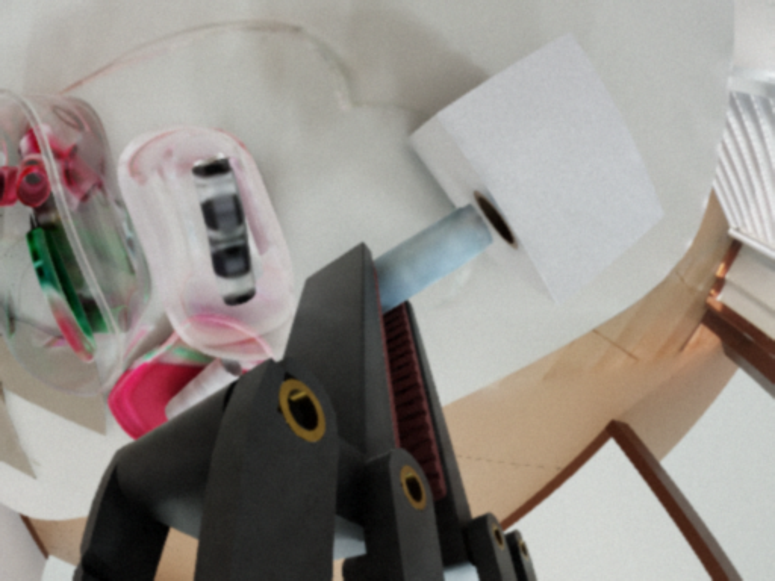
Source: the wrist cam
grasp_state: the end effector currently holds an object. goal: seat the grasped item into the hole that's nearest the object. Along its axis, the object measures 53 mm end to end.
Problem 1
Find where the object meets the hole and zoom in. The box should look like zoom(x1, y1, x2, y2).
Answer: zoom(310, 120, 550, 360)
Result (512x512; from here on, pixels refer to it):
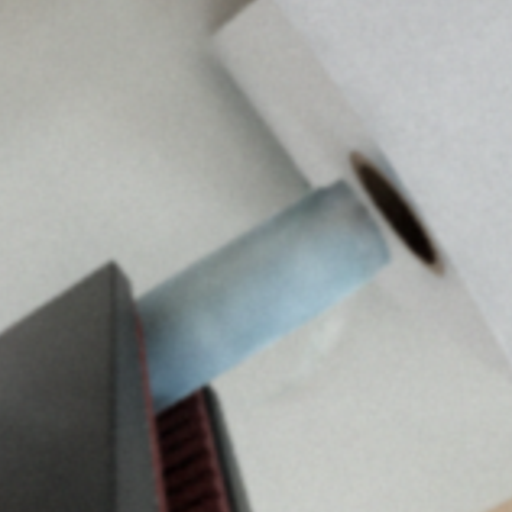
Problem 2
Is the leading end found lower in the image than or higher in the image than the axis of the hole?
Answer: higher
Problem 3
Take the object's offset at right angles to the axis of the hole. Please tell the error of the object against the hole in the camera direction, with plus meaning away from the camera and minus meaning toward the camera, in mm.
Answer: +5.6 mm
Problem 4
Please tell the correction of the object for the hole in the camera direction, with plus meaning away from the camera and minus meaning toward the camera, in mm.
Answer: -5.6 mm
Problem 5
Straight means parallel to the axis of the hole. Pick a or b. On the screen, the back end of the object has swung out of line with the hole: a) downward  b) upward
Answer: b
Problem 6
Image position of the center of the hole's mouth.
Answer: [396, 214]
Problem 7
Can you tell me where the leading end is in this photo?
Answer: [369, 218]
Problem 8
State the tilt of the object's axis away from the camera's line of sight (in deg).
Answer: 82
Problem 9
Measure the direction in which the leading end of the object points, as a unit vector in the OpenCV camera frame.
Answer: [0.84, -0.52, -0.18]
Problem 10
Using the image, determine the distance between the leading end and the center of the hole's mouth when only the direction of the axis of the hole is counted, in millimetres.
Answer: 2.5
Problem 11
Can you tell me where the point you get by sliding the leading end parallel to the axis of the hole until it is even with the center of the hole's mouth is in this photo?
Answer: [382, 208]
